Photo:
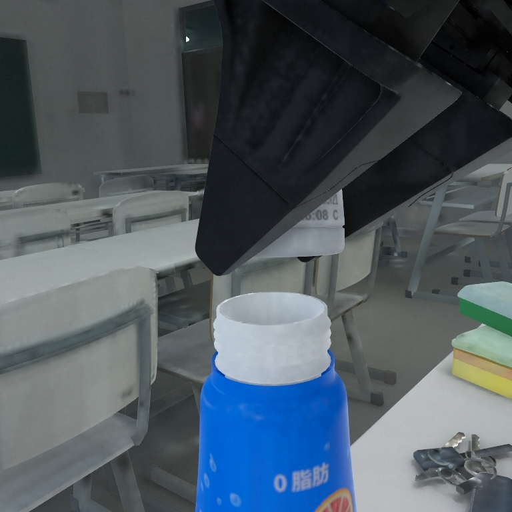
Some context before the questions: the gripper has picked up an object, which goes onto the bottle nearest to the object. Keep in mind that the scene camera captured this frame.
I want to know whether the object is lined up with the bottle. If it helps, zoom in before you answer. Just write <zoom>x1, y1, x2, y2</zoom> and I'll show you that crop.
<zoom>150, 160, 370, 380</zoom>
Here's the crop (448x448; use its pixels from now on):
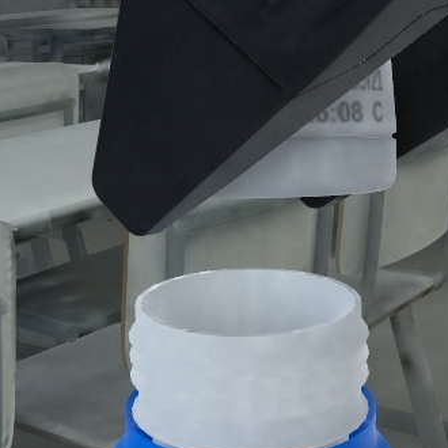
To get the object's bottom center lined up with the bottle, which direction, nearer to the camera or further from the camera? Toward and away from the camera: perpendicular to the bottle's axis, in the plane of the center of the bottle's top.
nearer
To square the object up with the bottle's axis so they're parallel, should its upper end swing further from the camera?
no
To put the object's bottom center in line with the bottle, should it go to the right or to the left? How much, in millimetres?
left, 0.9 mm
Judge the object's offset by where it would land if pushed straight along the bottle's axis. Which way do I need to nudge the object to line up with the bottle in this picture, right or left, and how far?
Left, 0.9 mm
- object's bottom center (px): [251, 190]
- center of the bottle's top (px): [247, 300]
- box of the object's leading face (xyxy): [110, 182, 394, 199]
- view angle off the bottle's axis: 72 deg
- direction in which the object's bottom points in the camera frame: [0.02, 1.00, 0.06]
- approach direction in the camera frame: [0.02, 0.97, 0.22]
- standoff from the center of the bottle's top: 15.7 mm
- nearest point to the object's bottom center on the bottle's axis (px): [245, 193]
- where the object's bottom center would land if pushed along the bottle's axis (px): [253, 294]
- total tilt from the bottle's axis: 9 deg
